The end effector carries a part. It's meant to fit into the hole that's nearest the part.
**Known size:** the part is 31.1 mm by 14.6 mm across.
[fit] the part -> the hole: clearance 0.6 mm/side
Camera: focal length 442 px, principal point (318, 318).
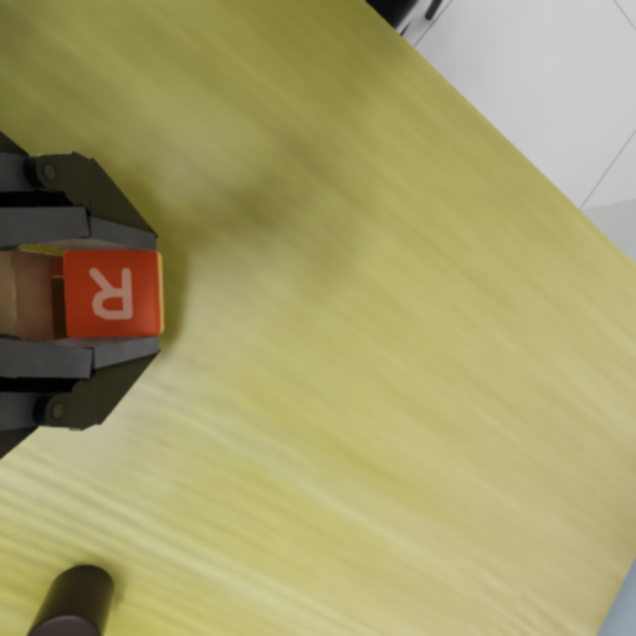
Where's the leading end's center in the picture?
(70, 294)
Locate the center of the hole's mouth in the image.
(65, 320)
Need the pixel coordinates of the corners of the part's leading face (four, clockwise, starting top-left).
(60, 249), (74, 252), (78, 335), (65, 339)
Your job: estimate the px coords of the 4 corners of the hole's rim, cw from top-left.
(50, 275), (75, 276), (78, 361), (54, 368)
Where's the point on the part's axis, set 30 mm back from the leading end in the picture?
(158, 293)
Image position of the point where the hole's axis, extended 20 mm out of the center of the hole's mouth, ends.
(120, 320)
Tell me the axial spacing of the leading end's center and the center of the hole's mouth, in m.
0.0029 m
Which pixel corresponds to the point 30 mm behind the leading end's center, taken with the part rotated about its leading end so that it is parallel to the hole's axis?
(153, 293)
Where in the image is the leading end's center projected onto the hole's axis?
(73, 320)
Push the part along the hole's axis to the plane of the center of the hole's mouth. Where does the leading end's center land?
(61, 294)
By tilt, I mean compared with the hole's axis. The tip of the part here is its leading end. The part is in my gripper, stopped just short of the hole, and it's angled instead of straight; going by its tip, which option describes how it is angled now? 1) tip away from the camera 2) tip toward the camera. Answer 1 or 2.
2
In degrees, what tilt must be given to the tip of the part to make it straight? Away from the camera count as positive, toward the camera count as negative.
+11.9°
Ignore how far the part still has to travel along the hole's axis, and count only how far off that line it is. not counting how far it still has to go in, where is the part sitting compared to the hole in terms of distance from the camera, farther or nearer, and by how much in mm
nearer, 1.9 mm
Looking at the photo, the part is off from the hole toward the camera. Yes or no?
Yes
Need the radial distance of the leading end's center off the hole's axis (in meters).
0.0097 m
